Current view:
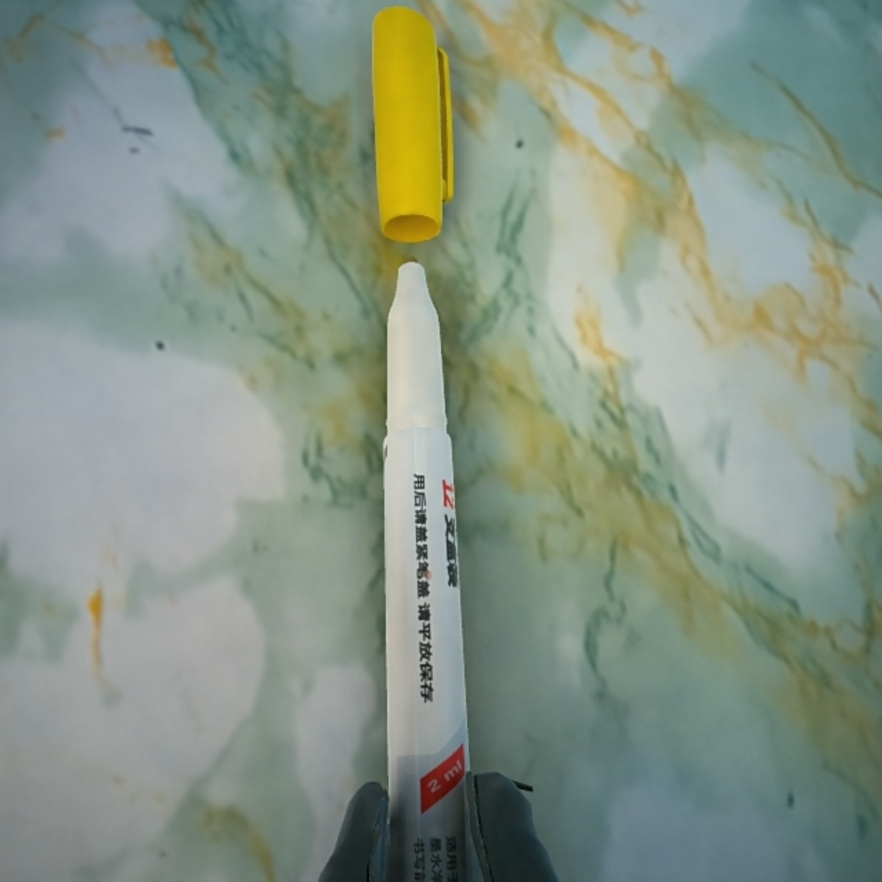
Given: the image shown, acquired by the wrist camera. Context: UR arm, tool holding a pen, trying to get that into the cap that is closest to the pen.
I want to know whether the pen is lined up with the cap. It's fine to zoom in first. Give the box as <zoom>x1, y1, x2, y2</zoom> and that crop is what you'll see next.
<zoom>240, 130, 560, 450</zoom>
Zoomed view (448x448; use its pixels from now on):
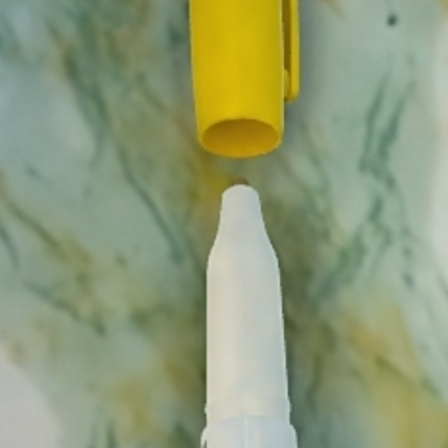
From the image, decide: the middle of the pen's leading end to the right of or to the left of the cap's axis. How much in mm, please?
0.3 mm left
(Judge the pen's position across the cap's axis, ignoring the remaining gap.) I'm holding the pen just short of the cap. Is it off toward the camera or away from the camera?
It's off toward the camera.
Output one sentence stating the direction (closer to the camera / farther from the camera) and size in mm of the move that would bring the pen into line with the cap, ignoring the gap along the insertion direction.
Move it 6.1 mm farther from the camera.
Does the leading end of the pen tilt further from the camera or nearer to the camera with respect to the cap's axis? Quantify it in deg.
8° further
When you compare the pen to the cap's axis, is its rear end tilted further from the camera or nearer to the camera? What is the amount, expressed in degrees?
8° nearer
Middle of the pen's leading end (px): (239, 177)
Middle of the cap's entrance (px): (240, 138)
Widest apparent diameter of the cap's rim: 75 px
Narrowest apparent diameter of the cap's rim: 38 px
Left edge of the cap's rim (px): (203, 139)
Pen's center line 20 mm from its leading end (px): (245, 327)
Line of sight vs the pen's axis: 54°
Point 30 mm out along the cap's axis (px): (249, 366)
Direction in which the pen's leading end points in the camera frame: [-0.04, -0.92, 0.38]
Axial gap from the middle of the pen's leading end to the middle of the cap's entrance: 8.5 mm
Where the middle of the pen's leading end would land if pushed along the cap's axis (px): (237, 112)
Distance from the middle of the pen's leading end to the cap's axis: 6.1 mm
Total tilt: 8°
